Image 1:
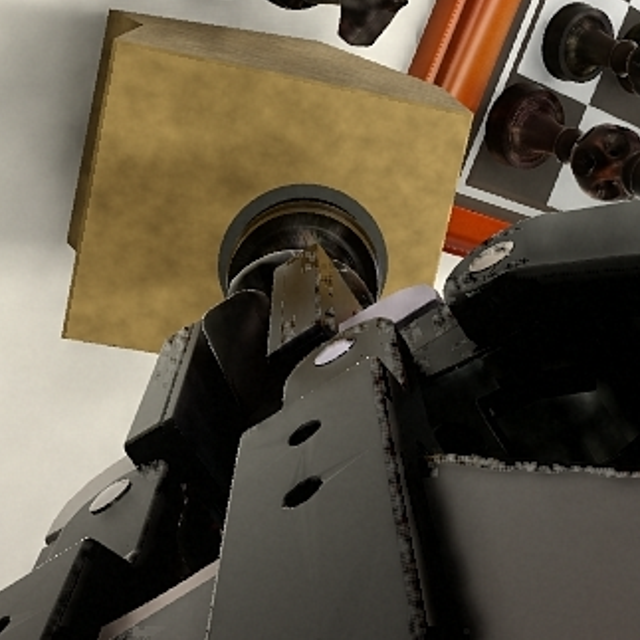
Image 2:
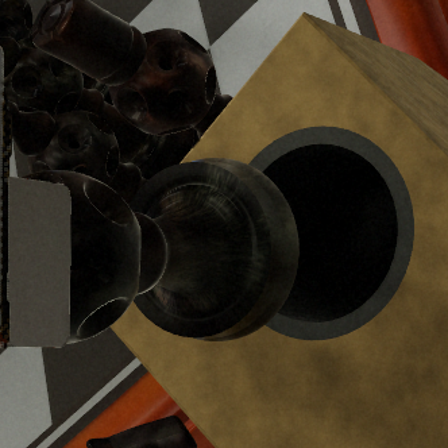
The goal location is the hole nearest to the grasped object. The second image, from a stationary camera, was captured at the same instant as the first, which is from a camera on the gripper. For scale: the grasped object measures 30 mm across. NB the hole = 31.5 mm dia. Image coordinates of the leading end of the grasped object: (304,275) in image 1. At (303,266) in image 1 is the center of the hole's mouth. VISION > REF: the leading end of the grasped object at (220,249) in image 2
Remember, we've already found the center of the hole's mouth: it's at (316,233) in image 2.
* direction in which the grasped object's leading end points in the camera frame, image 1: [-0.07, -0.11, 0.99]
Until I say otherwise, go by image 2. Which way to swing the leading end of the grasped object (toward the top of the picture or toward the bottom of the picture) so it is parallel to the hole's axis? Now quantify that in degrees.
down, 5 degrees
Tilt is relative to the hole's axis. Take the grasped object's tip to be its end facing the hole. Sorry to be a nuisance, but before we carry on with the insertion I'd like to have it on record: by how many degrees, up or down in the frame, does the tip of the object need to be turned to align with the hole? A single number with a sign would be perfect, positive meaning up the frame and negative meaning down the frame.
-5°
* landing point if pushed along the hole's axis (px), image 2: (300,263)
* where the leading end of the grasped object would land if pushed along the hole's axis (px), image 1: (302,239)
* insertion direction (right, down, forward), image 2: [0.46, 0.06, 0.89]
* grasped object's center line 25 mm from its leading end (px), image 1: (299,307)
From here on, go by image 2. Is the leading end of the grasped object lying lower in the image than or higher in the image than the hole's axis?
lower
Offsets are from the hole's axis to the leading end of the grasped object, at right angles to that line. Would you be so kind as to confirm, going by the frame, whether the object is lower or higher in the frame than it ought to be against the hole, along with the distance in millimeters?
Lower, 5.9 mm
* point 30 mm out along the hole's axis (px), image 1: (306,308)
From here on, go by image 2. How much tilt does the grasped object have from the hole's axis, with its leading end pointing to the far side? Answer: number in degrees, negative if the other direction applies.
1
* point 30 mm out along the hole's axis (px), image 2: (232,215)
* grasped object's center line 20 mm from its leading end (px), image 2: (158,250)
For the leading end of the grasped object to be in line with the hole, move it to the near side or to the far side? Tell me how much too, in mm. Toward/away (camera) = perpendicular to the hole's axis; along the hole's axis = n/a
near side, 2.0 mm
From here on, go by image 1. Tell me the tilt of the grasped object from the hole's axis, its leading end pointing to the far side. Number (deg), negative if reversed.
4
